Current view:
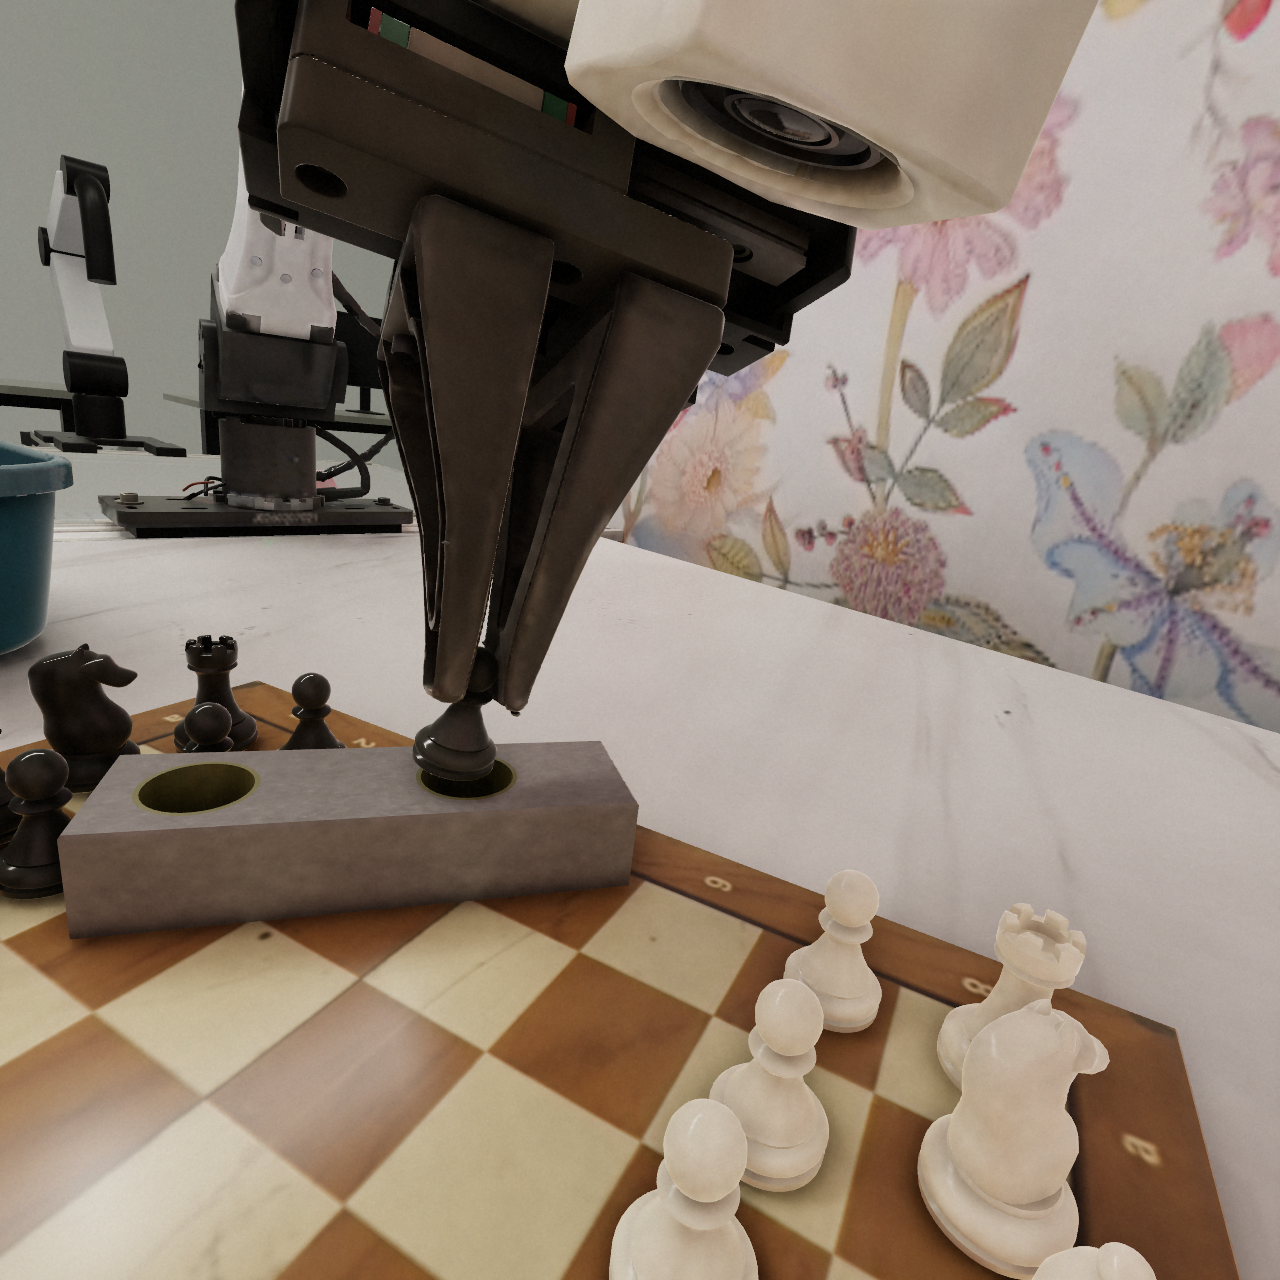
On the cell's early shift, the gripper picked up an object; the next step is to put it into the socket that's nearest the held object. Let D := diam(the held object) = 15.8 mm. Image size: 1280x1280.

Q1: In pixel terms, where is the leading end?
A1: (452, 760)
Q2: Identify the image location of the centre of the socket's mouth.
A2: (467, 775)
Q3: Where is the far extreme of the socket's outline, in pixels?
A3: (468, 755)
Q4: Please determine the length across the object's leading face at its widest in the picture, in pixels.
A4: 83 px
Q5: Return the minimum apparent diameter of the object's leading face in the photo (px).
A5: 39 px
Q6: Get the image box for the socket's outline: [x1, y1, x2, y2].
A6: [420, 755, 512, 797]
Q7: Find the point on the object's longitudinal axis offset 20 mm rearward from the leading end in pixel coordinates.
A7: (476, 667)
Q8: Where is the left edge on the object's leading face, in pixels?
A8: (411, 753)
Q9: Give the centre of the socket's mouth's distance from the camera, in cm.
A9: 15.1 cm
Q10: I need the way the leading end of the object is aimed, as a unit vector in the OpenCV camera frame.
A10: [-0.29, 0.92, 0.27]
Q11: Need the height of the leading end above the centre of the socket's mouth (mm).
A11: 3.0 mm
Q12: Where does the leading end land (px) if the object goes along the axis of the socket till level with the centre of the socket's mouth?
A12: (452, 774)
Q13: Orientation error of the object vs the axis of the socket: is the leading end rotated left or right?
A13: Left
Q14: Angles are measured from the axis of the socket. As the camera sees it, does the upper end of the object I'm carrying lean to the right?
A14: Yes
